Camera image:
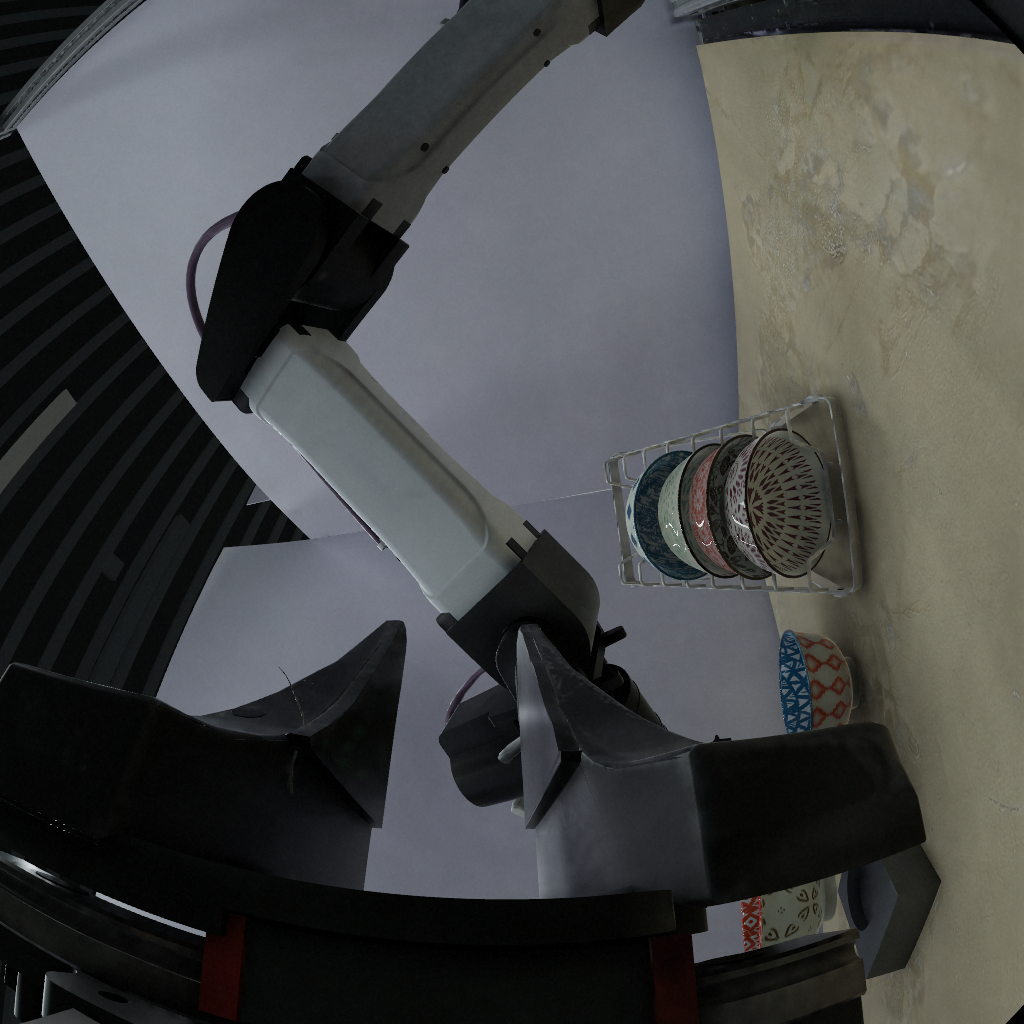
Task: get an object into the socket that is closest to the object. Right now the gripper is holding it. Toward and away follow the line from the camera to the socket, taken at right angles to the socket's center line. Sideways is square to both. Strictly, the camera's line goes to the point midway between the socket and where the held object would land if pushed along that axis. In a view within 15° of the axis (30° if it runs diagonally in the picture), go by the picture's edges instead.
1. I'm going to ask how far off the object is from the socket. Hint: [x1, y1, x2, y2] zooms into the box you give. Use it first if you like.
[760, 740, 1010, 990]
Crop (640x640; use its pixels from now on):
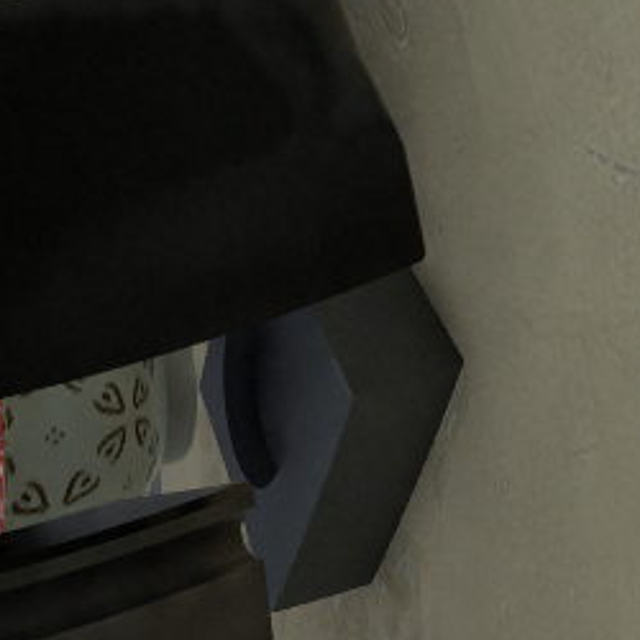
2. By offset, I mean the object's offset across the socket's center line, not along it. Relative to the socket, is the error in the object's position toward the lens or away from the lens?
Toward the lens
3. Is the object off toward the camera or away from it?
toward
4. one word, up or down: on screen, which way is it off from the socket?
up
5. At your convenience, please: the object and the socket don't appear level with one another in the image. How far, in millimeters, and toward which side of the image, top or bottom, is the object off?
Toward the top, 10.2 mm
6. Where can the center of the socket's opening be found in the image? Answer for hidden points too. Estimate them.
[252, 395]
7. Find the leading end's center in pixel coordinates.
[175, 381]
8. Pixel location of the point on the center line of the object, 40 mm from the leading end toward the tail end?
[37, 408]
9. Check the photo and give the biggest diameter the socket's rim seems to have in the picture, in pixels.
186 px
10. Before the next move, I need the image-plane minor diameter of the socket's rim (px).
60 px
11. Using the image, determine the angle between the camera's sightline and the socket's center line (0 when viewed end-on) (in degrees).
72 degrees
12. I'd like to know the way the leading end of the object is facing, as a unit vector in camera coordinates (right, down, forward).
[0.95, -0.16, -0.26]
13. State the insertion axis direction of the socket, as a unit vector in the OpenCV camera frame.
[0.96, -0.15, -0.25]
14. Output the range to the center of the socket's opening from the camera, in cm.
45.6 cm
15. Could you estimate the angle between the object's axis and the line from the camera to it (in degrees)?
76 degrees
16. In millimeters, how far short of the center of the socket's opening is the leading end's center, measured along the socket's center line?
30.8 mm
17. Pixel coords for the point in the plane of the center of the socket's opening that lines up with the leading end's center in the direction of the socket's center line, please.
[276, 355]
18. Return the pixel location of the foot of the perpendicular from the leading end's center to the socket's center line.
[155, 418]
